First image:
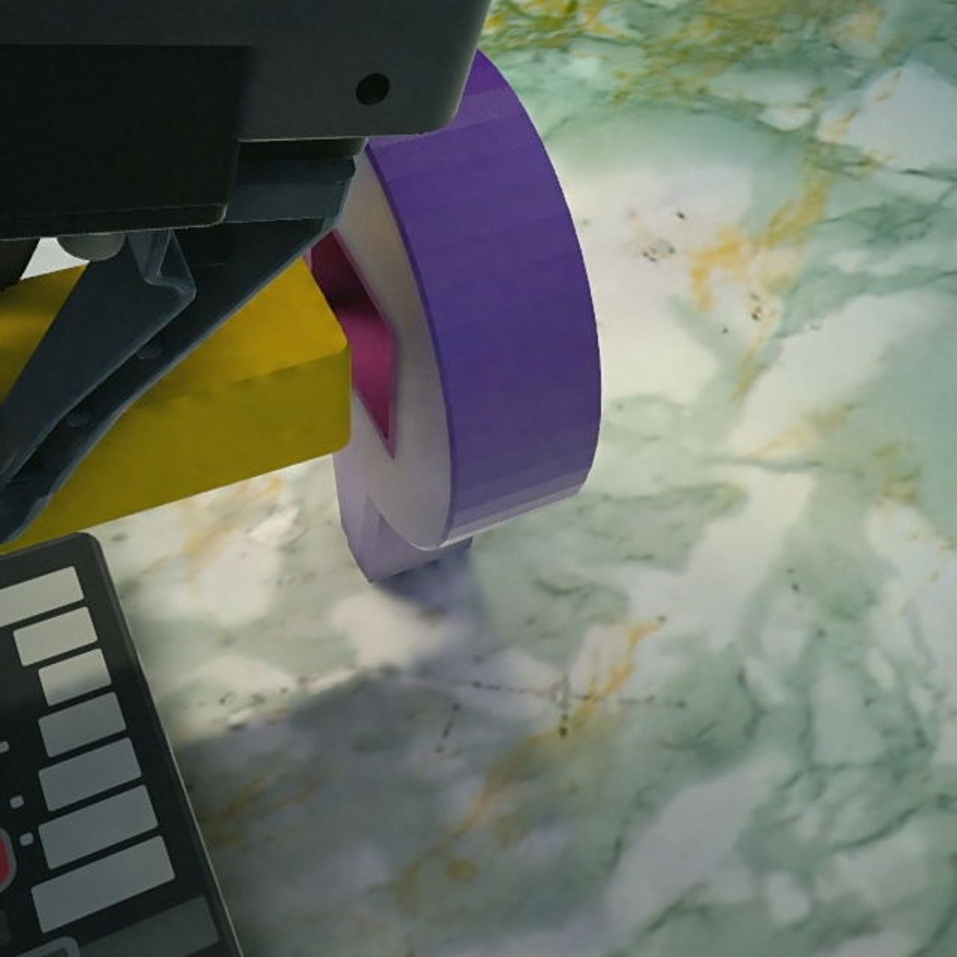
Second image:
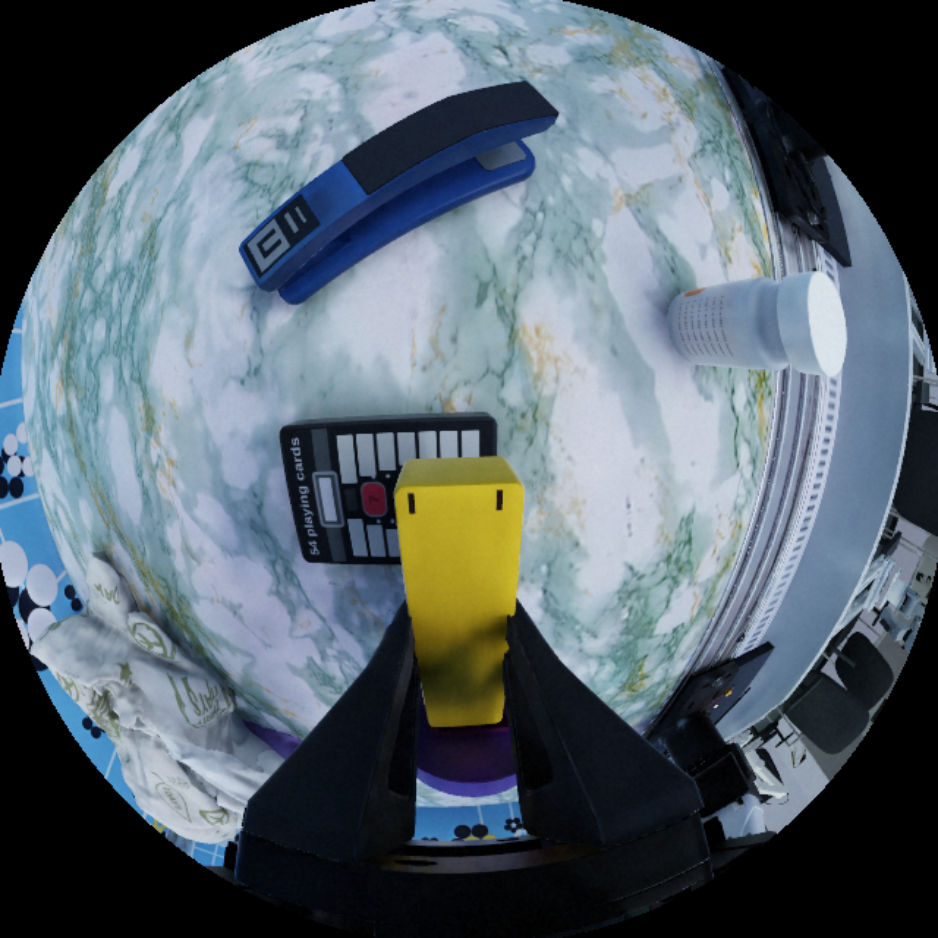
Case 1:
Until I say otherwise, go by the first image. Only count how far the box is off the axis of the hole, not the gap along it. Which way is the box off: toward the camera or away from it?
Toward the camera, 4.7 mm.

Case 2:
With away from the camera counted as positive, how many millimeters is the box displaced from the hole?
-4.7 mm

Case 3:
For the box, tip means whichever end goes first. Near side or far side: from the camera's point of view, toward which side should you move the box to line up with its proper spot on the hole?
Far side

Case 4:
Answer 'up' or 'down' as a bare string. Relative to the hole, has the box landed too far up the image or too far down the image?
down

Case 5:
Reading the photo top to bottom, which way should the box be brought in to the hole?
Toward the top
